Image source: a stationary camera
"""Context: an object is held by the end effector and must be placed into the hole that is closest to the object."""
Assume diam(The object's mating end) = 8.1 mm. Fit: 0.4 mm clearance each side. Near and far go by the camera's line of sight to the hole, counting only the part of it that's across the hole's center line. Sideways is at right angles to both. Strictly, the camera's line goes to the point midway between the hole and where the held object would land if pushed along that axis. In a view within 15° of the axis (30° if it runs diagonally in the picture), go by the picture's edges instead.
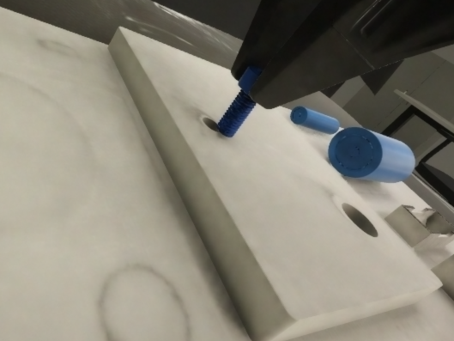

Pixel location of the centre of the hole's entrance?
(212, 124)

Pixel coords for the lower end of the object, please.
(224, 131)

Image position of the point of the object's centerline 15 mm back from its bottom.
(244, 102)

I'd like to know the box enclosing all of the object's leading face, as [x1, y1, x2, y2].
[215, 124, 233, 138]

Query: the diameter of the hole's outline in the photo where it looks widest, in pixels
22 px

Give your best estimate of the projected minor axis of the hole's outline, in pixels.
8 px

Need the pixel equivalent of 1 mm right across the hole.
2.4

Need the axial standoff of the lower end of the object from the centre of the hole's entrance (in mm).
1.5 mm

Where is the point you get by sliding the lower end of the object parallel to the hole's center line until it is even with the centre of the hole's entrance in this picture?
(222, 134)

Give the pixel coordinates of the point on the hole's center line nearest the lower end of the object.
(214, 121)

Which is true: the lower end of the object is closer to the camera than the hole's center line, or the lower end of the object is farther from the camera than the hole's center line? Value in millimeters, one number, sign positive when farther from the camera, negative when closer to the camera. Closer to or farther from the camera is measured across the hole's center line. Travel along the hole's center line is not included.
-1.6

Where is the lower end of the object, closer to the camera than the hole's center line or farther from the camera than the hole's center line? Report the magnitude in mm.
Closer, 1.6 mm

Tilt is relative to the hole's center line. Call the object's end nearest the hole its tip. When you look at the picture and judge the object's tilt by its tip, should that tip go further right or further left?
The tip should go further left.

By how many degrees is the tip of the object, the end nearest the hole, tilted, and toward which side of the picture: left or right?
3° to the right

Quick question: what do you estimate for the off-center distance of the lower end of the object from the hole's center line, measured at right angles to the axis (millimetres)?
6.0 mm
